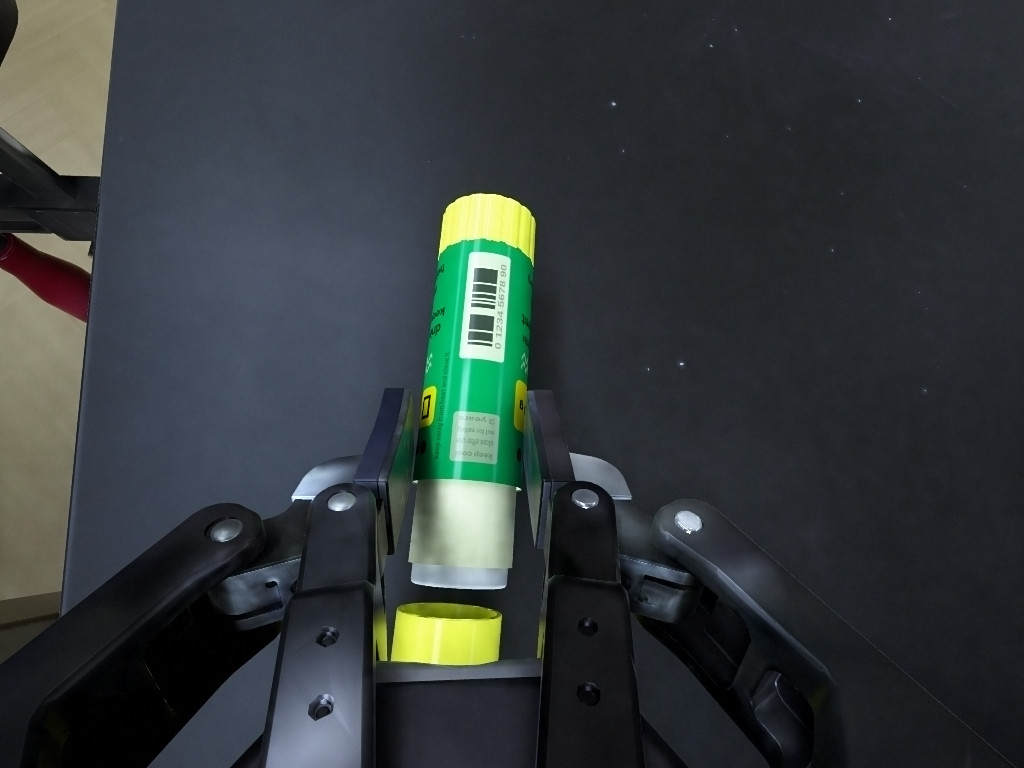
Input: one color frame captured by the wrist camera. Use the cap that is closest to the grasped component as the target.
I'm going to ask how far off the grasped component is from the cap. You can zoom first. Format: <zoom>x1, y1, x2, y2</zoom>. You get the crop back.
<zoom>170, 178, 760, 768</zoom>
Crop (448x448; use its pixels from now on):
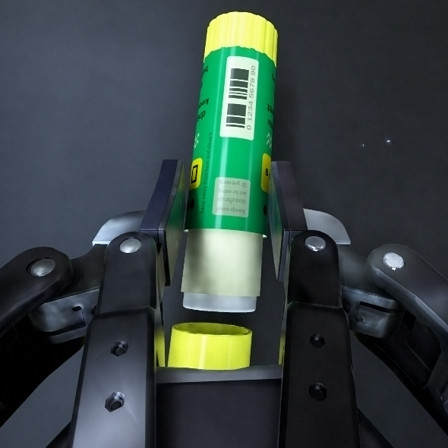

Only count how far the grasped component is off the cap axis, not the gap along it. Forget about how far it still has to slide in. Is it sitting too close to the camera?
Yes

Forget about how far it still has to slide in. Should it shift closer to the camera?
No
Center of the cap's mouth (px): (212, 328)
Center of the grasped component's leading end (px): (219, 309)
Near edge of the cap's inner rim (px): (211, 334)
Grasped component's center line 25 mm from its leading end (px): (225, 234)
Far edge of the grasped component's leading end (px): (219, 306)
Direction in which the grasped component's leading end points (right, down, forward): [-0.06, 0.95, -0.31]
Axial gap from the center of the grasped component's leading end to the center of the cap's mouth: 9.4 mm
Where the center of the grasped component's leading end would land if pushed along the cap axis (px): (216, 338)
